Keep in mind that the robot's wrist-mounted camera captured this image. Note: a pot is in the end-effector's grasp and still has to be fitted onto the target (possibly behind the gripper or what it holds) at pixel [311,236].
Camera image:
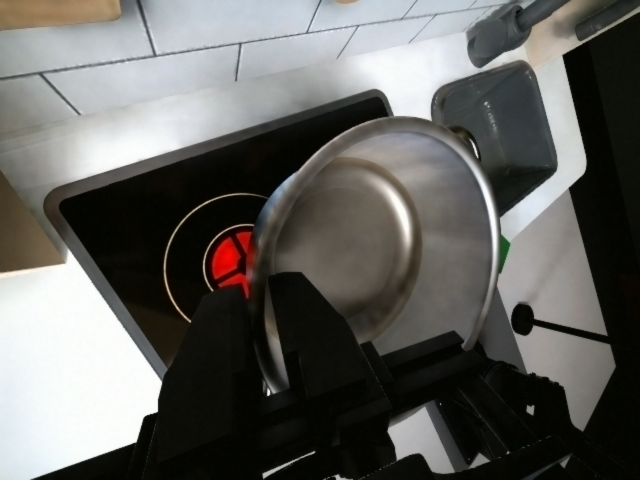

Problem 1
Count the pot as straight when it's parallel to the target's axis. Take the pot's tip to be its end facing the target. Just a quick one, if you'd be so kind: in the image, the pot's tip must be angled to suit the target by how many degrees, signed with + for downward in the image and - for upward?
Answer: +9°
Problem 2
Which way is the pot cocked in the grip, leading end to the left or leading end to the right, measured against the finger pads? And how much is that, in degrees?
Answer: 10° left
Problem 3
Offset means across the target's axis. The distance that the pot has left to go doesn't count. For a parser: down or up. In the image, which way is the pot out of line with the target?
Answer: down
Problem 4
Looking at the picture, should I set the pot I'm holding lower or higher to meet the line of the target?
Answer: higher
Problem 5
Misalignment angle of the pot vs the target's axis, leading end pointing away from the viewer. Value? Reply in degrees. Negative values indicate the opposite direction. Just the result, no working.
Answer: -2
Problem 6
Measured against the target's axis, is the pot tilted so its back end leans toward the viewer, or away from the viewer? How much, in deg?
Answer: 2° away
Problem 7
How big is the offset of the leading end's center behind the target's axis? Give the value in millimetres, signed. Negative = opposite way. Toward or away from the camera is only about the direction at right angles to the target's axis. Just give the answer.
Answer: -7
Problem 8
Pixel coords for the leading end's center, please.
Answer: (340, 257)
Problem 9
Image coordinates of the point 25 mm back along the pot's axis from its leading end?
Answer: (366, 268)
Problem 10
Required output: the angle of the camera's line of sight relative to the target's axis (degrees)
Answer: 22
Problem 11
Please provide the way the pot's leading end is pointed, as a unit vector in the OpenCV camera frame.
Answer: [-0.43, -0.14, 0.89]
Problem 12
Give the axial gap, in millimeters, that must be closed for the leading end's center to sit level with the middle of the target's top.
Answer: 62 mm
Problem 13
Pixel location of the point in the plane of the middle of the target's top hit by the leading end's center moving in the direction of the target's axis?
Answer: (304, 254)
